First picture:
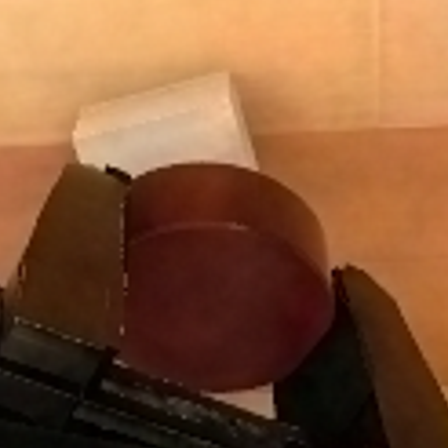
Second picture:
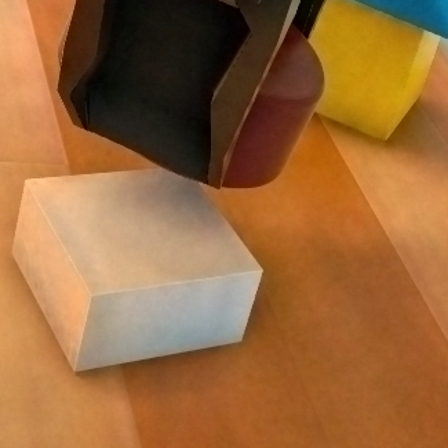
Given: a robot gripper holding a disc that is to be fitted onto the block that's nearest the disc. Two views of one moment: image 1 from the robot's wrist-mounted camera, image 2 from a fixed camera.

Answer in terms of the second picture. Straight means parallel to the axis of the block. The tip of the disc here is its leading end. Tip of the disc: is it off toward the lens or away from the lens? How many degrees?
Toward the lens, 2°
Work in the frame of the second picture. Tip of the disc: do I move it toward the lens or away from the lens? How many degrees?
Away from the lens, 2°
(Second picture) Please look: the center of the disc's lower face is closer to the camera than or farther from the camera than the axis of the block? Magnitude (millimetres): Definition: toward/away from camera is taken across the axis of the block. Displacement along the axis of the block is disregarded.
7 mm farther
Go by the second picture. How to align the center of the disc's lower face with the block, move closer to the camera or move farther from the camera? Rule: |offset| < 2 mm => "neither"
Closer
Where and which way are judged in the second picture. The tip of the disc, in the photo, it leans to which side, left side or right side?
left
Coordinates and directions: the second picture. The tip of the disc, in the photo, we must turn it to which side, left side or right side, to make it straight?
right
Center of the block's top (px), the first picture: [173, 190]
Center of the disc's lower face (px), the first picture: [208, 248]
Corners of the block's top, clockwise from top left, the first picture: [70, 138], [231, 97], [272, 241], [119, 277]
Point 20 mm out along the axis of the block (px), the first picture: [169, 243]
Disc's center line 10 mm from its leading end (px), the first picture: [205, 291]
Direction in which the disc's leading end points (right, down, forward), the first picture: [0.07, -0.67, 0.74]
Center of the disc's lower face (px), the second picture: [172, 105]
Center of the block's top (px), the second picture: [143, 224]
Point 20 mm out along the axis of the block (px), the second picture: [169, 117]
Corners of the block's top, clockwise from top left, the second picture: [23, 178], [187, 164], [265, 270], [90, 296]
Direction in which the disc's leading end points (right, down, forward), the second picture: [-0.52, 0.77, 0.37]
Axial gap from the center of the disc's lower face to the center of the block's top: 18 mm
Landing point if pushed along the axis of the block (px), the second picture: [149, 200]
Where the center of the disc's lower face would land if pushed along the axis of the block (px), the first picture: [209, 200]
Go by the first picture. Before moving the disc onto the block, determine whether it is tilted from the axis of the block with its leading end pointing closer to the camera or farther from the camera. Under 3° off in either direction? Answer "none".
Closer
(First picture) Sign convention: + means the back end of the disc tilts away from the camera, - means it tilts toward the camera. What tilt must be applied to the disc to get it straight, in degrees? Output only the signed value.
-16
